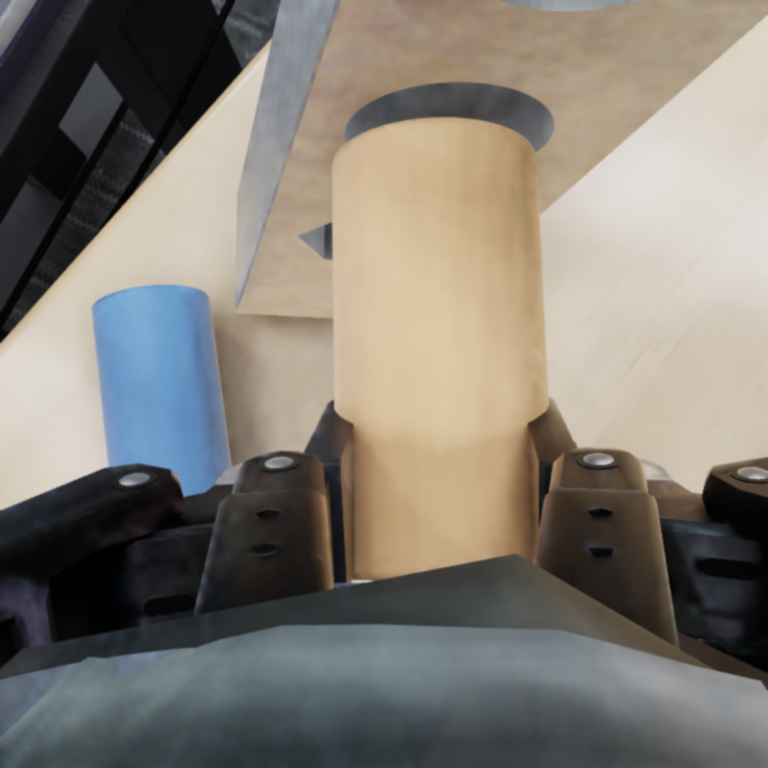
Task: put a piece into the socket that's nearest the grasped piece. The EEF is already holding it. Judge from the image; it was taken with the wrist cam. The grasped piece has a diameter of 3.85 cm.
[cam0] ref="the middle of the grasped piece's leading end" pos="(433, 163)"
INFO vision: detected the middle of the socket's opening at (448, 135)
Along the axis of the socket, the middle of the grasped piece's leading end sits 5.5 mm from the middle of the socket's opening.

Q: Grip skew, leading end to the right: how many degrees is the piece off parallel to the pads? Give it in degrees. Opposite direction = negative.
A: -1

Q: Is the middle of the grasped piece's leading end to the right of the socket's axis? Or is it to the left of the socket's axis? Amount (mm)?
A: Left, 2.9 mm

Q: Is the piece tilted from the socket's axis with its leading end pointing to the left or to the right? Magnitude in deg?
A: Left, 1 deg

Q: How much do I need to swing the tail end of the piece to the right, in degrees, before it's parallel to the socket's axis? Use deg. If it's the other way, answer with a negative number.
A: -1
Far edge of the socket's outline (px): (448, 177)
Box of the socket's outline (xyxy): [344, 82, 554, 177]
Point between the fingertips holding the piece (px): (441, 449)
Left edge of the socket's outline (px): (343, 139)
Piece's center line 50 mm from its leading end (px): (441, 429)
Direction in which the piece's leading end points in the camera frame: [-0.02, -0.98, 0.18]
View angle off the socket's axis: 65 deg
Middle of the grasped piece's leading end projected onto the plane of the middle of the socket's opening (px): (433, 136)
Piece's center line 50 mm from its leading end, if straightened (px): (438, 429)
